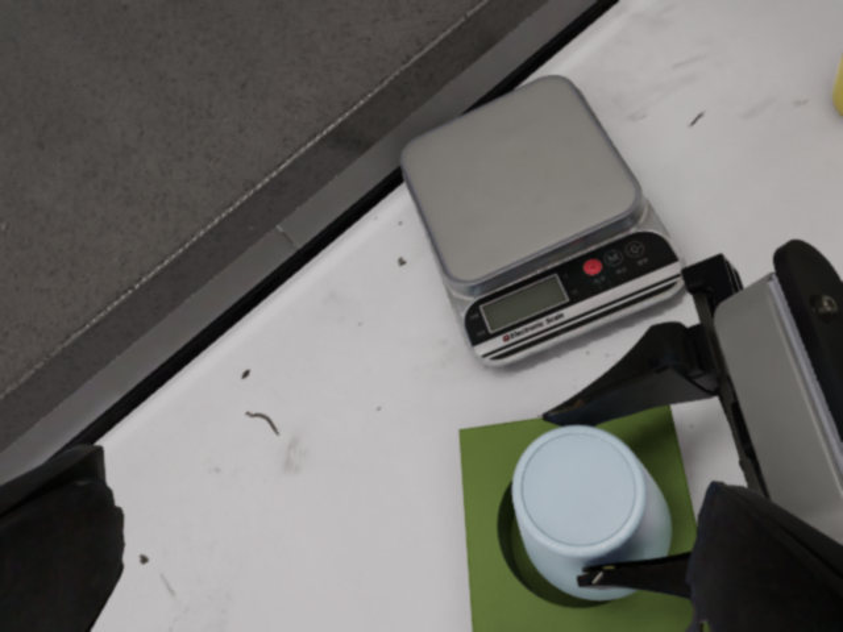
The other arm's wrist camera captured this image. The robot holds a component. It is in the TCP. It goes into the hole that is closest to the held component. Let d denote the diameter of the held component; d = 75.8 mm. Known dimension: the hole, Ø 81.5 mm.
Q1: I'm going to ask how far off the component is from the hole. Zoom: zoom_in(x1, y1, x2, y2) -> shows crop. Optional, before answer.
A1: zoom_in(450, 292, 790, 632)
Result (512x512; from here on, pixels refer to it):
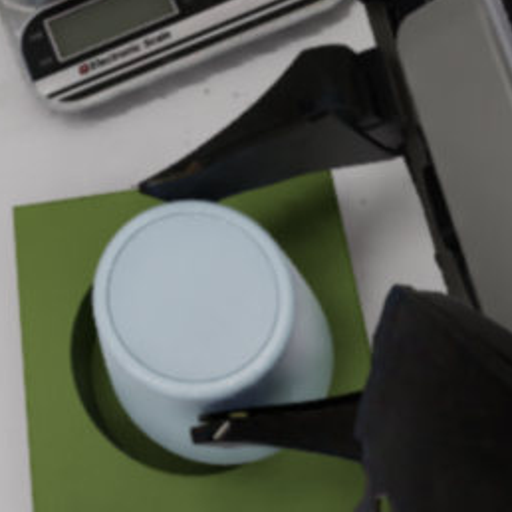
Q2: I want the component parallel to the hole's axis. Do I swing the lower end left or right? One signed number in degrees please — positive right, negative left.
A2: +1
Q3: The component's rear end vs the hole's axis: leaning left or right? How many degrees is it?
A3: right, 1°
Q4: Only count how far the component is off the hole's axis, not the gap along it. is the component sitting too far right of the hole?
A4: yes
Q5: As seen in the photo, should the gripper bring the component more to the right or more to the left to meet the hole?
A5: It should bring it more to the left.
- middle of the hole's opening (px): (185, 350)
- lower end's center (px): (215, 347)
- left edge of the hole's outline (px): (70, 357)
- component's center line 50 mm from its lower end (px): (201, 317)
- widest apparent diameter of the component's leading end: 232 px
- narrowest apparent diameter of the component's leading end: 219 px
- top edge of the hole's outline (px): (174, 235)
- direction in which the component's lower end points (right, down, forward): [0.30, 0.44, 0.85]
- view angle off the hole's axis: 12°
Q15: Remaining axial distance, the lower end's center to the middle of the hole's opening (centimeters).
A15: Hard to tell when looking along the axis: probably 0.00 to 2.40 cm. A side view would settle it.
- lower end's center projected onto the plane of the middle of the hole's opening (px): (216, 348)
